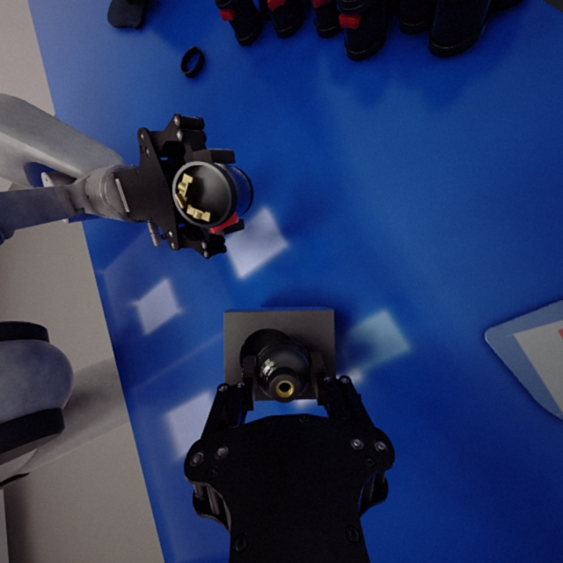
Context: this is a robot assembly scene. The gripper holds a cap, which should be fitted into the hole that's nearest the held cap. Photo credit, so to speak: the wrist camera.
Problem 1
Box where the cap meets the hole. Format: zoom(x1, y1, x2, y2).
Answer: zoom(240, 270, 410, 440)
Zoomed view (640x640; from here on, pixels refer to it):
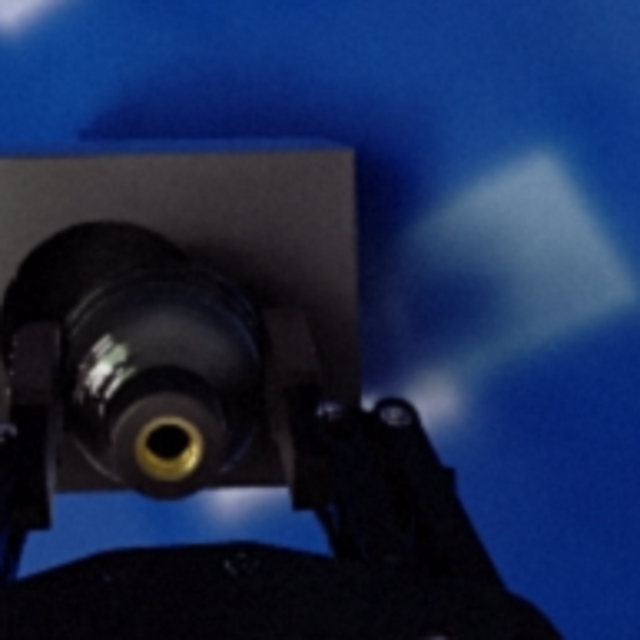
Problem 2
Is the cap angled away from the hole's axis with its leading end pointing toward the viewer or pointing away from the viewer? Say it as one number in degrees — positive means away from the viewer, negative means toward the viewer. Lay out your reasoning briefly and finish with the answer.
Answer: If it were straight, the cap would be seen about 18° from end-on
It's seen about 27° from end-on
Its tail end leans 27 - 18 = 9° away from the viewer, so its leading end points toward the viewer
=> -9
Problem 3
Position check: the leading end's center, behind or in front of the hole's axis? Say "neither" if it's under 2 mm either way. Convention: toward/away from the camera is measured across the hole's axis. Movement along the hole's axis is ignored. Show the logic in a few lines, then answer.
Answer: Leading end at (160, 356), hole at (106, 329)
Gap along the axis ≈ 4.2 mm
Pushed straight in, it lands at (160, 350)
Its miss has a component of 20.0 px away from the viewer
Scale that way ≈ 4.92 px/mm
Offset = 20.0 / 4.92 = 4.1 mm
=> Behind
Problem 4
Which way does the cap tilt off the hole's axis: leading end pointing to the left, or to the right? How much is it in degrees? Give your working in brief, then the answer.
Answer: Leading end at (160, 356)
30 mm back along its center line: (168, 444)
If it were straight, that would be at (165, 416)
The difference has a component of 3.3 px to the right
At about 6.03 px/mm, that's 3.3 / 6.03 = 0.5 mm
Its tail end leans asin(0.5 / 30) = 1° that way, so its leading end points to the left
=> Left, 1 deg
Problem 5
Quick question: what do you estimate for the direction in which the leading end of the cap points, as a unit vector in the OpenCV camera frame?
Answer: [-0.04, -0.12, 0.99]
